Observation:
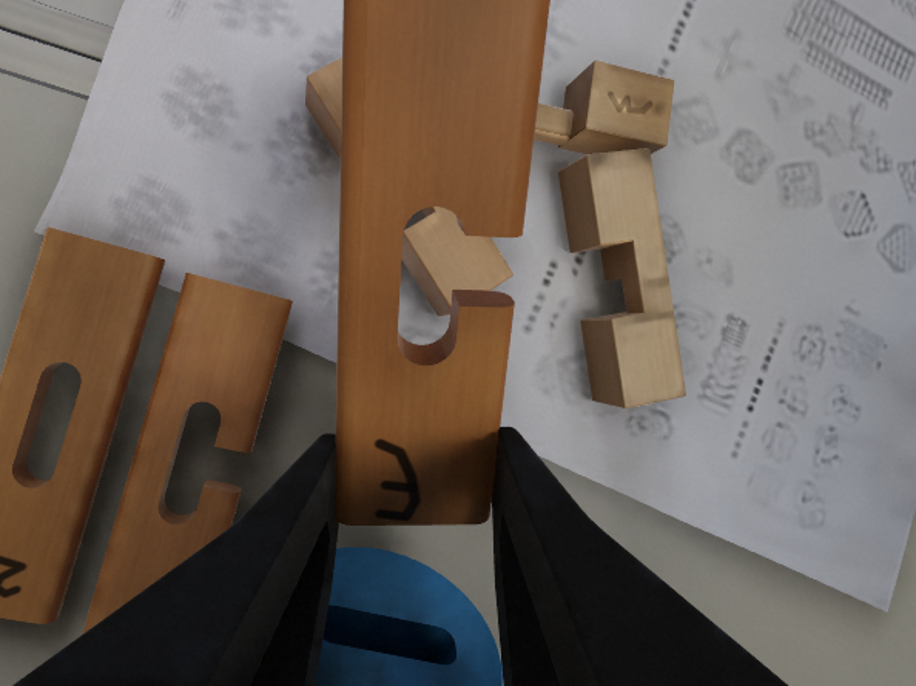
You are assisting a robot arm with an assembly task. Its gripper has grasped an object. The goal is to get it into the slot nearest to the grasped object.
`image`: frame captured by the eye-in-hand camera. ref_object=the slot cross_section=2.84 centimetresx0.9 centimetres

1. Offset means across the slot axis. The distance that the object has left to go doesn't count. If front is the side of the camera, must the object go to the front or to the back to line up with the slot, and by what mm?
To the back, 1.2 mm.
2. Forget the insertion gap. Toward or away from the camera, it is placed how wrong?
Too much toward the camera
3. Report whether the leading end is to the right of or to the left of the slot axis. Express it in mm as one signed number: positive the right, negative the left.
-4.7
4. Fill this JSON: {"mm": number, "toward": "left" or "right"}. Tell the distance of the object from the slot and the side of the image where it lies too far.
{"mm": 4.7, "toward": "left"}
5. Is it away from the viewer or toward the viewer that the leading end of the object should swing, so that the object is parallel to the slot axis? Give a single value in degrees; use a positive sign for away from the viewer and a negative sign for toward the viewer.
-4.5
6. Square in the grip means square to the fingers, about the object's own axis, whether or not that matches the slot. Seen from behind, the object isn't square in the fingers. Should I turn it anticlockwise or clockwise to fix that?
clockwise
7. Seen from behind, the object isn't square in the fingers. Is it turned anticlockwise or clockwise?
anticlockwise
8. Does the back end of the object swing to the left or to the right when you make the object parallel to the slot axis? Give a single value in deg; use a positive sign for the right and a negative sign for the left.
+15.0
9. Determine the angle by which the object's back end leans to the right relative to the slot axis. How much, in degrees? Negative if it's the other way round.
-15.0
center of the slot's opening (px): (387, 634)
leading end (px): (412, 510)
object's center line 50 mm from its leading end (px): (431, 237)
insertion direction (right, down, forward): [-0.33, 0.89, 0.31]
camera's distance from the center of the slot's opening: 14.0 cm
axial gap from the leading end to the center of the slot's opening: 28.9 mm
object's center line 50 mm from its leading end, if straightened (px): (516, 254)
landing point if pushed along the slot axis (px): (364, 628)
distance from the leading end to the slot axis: 4.8 mm
